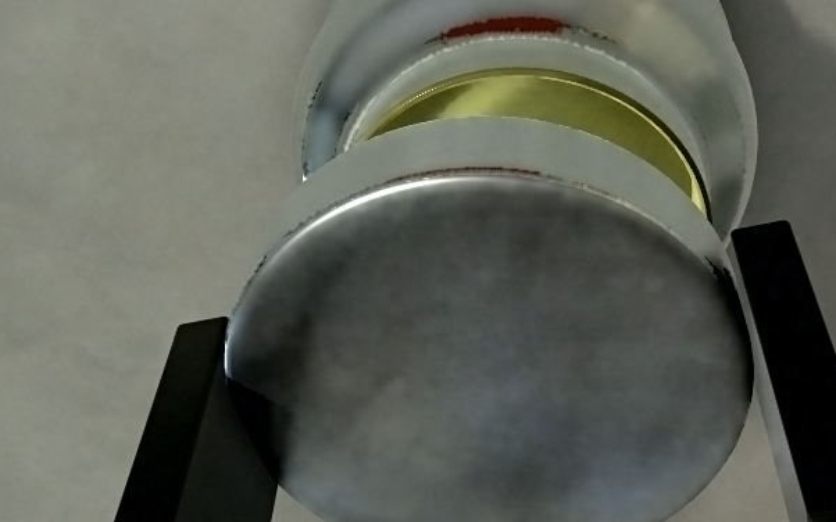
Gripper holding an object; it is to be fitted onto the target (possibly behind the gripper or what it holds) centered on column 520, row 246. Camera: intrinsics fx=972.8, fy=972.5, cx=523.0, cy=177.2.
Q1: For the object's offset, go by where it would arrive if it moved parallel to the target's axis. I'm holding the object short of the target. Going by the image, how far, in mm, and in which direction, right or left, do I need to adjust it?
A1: 3.2 mm, right
